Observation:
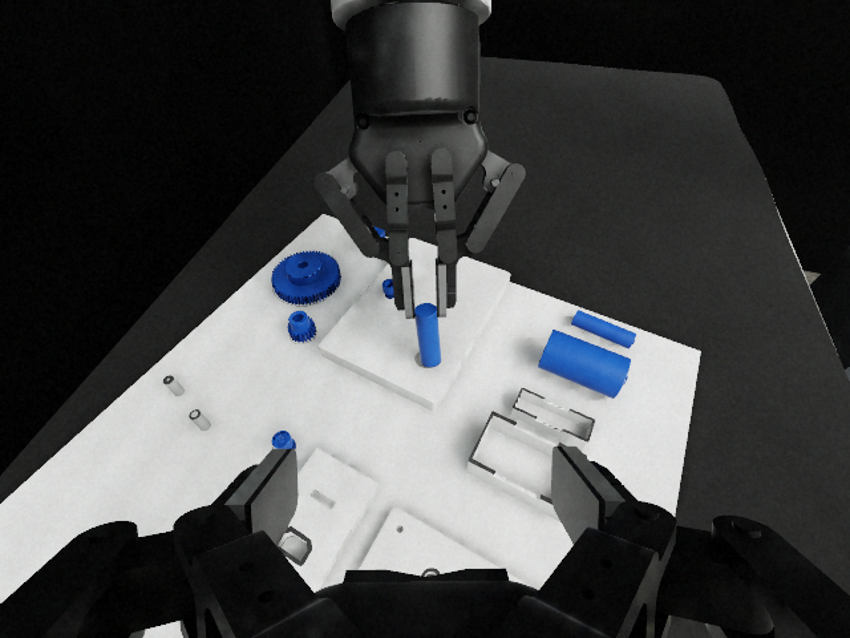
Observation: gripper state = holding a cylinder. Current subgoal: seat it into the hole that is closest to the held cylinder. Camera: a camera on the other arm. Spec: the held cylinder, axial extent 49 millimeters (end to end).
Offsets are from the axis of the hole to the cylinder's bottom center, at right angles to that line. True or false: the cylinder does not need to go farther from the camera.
False
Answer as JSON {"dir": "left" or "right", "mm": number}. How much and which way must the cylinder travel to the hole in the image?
{"dir": "left", "mm": 4.0}
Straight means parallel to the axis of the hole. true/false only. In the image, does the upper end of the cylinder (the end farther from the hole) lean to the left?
true
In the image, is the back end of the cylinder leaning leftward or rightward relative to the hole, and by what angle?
Leftward, 5°
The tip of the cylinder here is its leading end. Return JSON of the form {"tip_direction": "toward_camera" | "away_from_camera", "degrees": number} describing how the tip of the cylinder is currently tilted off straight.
{"tip_direction": "toward_camera", "degrees": 12}
